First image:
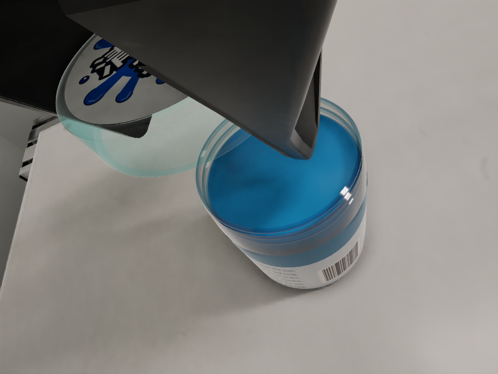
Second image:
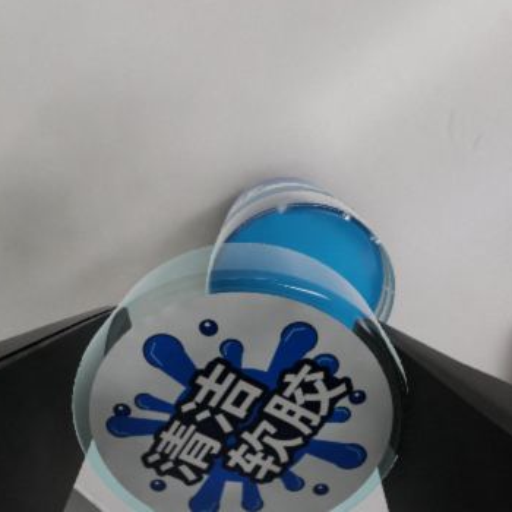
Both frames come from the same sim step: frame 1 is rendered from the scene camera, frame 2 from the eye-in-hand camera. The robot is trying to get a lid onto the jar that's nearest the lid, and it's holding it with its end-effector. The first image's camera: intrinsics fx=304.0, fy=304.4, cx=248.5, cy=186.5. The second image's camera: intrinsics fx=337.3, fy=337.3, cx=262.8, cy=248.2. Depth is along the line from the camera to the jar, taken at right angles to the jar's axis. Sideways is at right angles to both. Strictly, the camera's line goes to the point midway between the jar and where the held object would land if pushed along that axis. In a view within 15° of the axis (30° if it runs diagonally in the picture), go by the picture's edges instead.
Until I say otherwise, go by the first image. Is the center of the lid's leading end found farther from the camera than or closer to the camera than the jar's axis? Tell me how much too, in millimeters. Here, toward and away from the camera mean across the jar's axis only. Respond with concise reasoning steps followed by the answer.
The first image: leading end at (187, 86), jar at (271, 153)
The second image: leading end at (245, 374), jar at (301, 298)
Let g be the gap along the axis, d the offset away from the first image's camera, and s the offset to the right in the first image
s ≈ -14.7 mm
In the first image it looks 28.5 mm out along the axis: 0.65 g + 0.76 d + 0.08 s = 28.5
In the second image it looks 13.7 mm out along the axis: 0.47 g - 0.79 d - 0.39 s = 13.7
Solving: g = 33.9 mm, d = 10.1 mm
So: 10.1 mm farther

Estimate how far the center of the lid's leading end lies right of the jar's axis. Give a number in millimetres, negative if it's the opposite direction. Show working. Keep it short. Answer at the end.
Leading end at (187, 86), jar at (271, 153)
Gap along the axis ≈ 34.1 mm
Pushed straight on, it lands at (228, 153)
Its miss has a component of 38.5 px left
Scale that way ≈ 2.63 px/mm
Offset = 38.5 / 2.63 = 14.6 mm
So: -14.6
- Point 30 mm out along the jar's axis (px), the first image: (246, 91)
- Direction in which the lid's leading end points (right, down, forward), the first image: [0.32, 0.51, 0.80]
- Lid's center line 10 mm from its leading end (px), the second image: (243, 406)
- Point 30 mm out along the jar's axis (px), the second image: (316, 354)
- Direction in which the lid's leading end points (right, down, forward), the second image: [-0.01, -0.31, 0.95]
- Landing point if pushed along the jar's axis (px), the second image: (248, 306)

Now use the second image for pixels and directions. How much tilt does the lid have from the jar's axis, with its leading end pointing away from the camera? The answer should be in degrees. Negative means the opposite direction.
0
